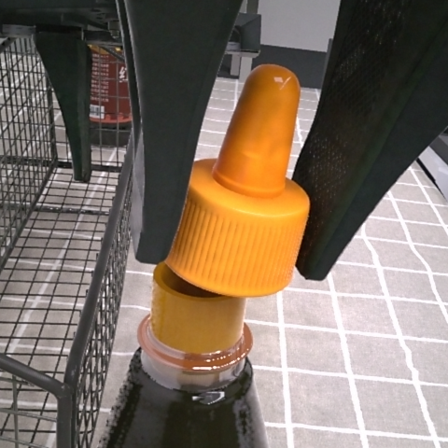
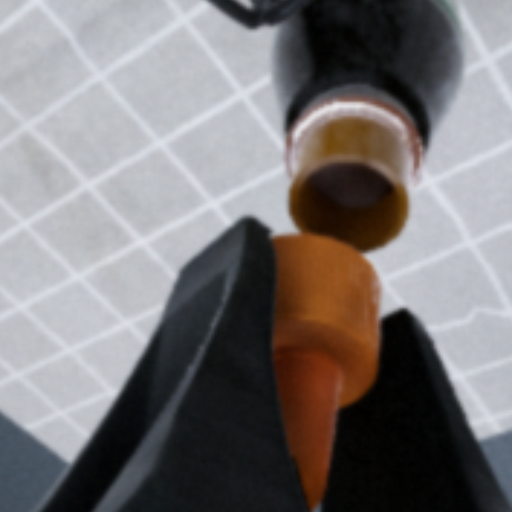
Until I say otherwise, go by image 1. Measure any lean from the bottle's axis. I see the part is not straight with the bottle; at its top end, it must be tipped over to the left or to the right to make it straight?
It must be tipped to the left.

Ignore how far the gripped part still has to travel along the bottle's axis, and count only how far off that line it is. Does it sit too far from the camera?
No.

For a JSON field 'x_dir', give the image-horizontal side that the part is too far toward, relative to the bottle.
right
